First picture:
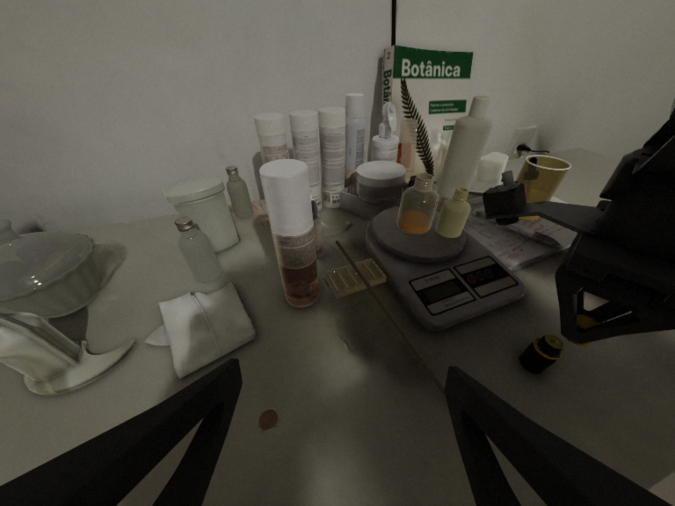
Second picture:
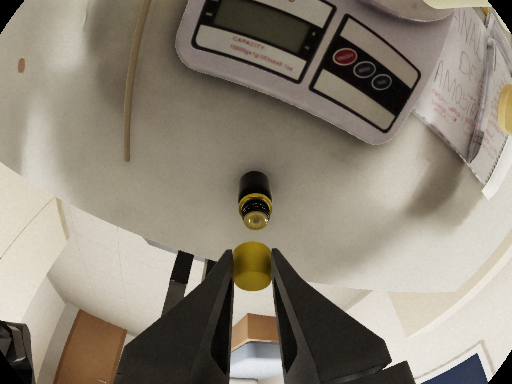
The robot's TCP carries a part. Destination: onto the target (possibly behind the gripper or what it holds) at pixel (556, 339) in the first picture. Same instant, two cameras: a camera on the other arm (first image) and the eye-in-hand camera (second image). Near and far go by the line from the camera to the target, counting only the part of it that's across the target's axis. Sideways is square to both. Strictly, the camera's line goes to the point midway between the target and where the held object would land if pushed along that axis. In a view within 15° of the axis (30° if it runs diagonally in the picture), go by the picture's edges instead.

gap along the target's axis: 18.7 mm
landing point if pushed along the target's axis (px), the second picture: (251, 232)
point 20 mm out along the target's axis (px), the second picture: (257, 248)
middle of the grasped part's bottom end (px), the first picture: (575, 335)
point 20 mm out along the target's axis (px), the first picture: (568, 328)
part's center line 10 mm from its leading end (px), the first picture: (581, 328)
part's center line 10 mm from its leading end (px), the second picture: (252, 268)
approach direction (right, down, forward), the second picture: [-0.03, -0.53, 0.85]
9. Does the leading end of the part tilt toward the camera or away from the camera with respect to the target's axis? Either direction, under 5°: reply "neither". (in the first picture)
neither
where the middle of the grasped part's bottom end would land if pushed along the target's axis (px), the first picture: (563, 346)
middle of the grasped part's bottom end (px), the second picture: (252, 255)
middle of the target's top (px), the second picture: (256, 224)
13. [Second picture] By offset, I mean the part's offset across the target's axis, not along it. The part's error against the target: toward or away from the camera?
Away
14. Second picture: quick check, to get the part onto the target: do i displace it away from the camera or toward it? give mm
toward the camera, 6.6 mm
